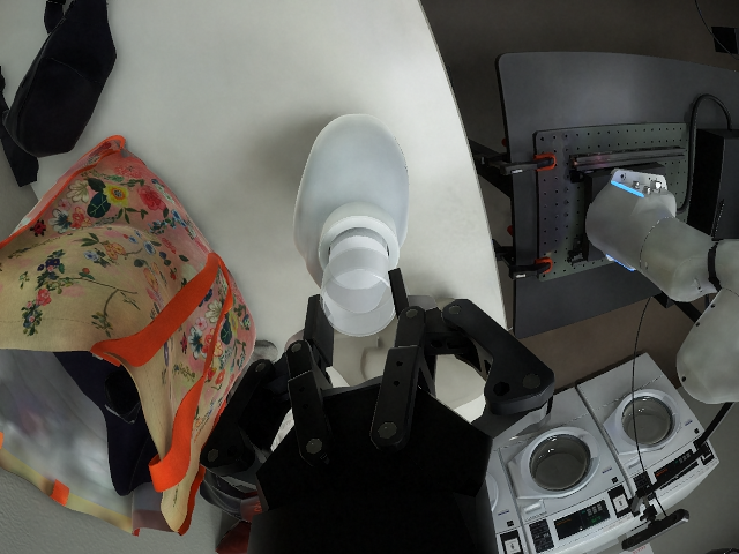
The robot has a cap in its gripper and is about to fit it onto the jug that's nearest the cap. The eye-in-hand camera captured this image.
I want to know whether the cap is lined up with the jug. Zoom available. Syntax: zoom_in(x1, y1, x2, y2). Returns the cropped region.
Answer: zoom_in(290, 190, 440, 340)
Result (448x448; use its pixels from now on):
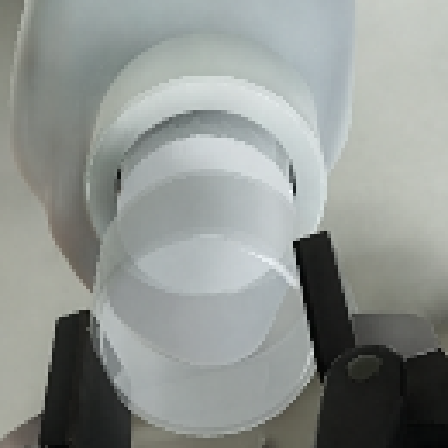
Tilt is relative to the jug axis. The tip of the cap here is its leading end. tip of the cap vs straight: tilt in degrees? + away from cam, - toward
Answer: +3.5°
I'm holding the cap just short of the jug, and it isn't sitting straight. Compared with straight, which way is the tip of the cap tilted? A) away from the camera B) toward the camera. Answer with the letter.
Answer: A
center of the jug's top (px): [205, 218]
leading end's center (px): [209, 274]
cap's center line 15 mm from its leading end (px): [208, 311]
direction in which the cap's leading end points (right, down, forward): [-0.01, -0.46, 0.89]
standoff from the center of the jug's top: 23.7 mm
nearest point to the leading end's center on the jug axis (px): [208, 274]
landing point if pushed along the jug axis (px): [206, 218]
